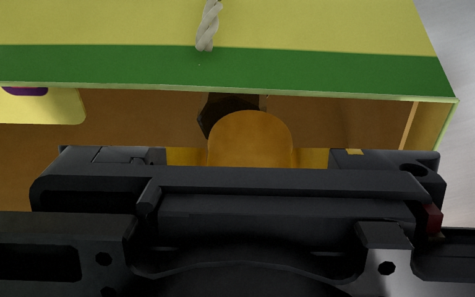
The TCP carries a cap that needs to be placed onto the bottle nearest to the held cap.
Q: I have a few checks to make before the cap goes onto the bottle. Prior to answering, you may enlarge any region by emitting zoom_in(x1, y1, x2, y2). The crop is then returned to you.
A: zoom_in(150, 30, 330, 210)
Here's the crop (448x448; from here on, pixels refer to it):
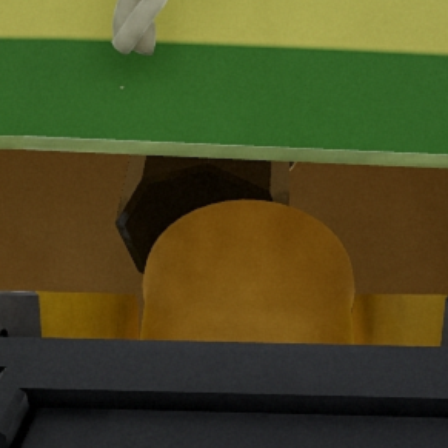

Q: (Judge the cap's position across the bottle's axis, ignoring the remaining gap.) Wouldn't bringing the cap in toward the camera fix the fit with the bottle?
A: Yes

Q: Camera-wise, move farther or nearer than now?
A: Nearer

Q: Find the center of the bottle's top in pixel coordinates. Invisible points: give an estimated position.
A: [201, 233]

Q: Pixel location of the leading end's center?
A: [248, 281]

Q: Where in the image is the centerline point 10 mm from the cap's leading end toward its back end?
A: [247, 325]

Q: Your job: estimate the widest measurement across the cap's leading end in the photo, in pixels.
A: 208

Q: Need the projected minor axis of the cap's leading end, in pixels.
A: 153

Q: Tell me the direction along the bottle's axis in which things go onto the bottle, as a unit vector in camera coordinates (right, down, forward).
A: [0.07, -0.69, 0.72]

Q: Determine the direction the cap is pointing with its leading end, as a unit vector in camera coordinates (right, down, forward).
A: [0.04, -0.69, 0.73]

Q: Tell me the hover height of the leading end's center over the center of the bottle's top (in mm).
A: 6

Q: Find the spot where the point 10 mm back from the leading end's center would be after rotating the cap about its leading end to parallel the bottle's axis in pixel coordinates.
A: [245, 325]

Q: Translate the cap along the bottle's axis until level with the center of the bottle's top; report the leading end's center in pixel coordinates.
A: [250, 256]
